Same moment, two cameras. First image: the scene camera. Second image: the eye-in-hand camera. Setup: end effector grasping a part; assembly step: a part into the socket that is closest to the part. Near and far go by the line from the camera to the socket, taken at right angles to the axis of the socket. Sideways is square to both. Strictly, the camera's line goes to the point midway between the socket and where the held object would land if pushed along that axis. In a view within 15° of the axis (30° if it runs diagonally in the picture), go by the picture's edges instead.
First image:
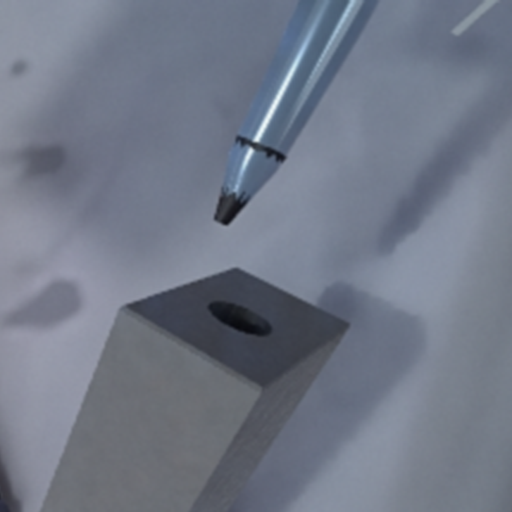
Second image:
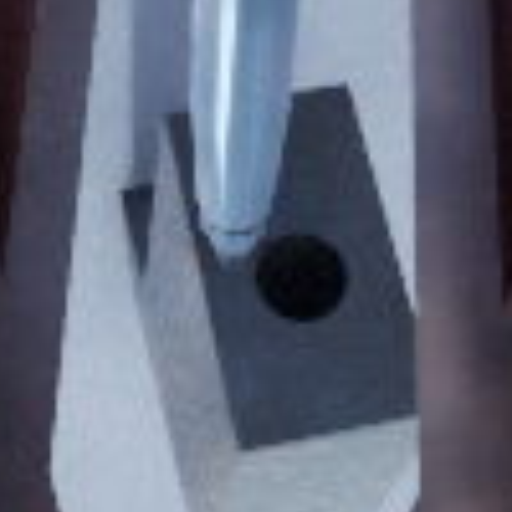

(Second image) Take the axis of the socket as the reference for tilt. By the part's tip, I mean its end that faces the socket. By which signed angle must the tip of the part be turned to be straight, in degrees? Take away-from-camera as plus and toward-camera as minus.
+9.9°
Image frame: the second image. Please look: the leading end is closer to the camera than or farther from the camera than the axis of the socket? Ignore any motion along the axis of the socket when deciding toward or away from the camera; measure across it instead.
closer
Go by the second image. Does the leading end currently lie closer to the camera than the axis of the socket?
yes
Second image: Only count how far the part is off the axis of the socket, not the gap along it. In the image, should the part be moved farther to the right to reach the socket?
Yes
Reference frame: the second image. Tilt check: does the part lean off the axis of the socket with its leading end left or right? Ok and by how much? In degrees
right, 5.6°
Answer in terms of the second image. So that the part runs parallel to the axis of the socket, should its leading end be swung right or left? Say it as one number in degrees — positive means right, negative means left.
-5.6
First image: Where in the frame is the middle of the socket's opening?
[240, 317]
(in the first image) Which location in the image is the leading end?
[220, 222]
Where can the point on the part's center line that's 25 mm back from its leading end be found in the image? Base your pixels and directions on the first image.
[326, 23]
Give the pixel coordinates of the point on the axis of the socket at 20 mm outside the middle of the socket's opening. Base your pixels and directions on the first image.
[314, 178]
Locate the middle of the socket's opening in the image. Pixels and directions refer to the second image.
[301, 276]
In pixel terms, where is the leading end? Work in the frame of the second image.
[231, 260]
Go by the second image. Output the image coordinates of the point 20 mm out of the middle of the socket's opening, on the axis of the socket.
[326, 202]
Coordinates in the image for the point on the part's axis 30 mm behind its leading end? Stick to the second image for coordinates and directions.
[242, 70]
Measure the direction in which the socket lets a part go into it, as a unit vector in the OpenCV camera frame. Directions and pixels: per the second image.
[-0.09, 0.52, 0.85]
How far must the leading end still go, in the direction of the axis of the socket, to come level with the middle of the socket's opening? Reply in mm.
10.7 mm
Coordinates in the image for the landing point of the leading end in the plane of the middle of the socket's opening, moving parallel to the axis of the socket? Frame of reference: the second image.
[223, 297]
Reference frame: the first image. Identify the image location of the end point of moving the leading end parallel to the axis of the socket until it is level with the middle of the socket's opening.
[188, 291]
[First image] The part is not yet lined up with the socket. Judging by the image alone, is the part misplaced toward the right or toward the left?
Toward the left
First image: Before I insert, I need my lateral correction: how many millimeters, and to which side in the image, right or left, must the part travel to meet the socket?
8.3 mm, right
